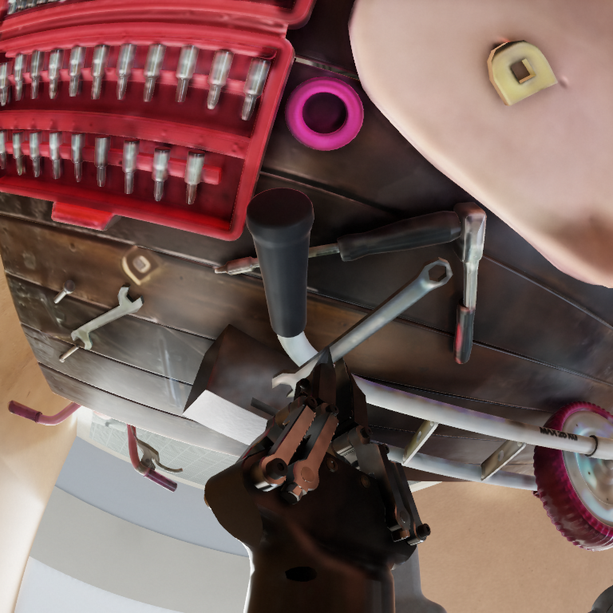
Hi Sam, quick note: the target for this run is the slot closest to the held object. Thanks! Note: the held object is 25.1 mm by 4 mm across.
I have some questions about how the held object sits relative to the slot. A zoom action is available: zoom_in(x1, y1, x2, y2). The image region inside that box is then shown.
zoom_in(250, 300, 420, 470)
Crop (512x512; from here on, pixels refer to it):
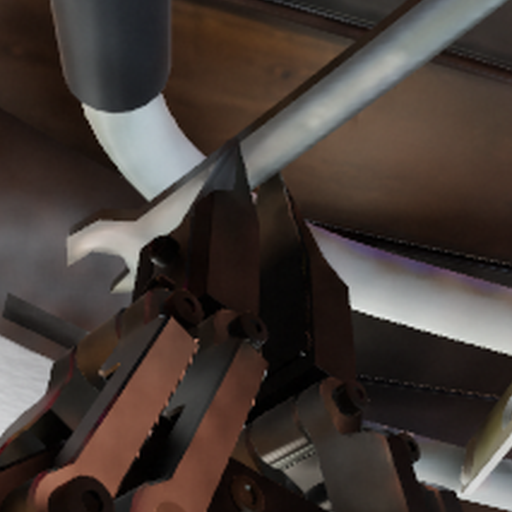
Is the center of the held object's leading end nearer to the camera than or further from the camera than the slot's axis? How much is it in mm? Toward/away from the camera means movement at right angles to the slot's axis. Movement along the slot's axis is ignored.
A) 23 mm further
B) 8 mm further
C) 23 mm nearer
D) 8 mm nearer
B
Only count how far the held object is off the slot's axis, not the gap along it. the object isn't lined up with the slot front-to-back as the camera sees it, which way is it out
back, away from the camera
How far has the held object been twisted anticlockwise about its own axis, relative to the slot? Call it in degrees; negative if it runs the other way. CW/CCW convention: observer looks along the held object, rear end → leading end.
-7
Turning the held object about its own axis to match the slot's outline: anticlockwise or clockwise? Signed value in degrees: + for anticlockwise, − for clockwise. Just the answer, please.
7
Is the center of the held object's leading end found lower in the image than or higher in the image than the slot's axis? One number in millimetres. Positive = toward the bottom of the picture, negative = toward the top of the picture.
-5
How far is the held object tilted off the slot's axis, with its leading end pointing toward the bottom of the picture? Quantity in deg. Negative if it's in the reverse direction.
-2
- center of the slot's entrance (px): (53, 327)
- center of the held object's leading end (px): (89, 273)
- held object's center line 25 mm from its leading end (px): (153, 229)
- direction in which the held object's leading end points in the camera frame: [-0.65, 0.58, 0.50]
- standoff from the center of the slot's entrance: 14 mm
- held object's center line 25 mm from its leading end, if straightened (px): (150, 226)
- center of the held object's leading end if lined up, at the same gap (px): (85, 304)
